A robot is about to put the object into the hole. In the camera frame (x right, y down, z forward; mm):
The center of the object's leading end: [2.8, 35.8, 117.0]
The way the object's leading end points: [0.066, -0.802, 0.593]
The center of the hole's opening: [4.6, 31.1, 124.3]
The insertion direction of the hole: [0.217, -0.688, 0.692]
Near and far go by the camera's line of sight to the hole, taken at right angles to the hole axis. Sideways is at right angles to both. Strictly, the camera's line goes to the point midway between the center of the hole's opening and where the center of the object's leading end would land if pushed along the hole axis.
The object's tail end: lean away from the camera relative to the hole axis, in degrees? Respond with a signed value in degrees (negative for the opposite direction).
+8
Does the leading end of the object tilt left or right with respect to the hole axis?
Left
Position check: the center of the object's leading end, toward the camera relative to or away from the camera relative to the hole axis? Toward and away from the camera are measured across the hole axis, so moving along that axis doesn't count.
Toward
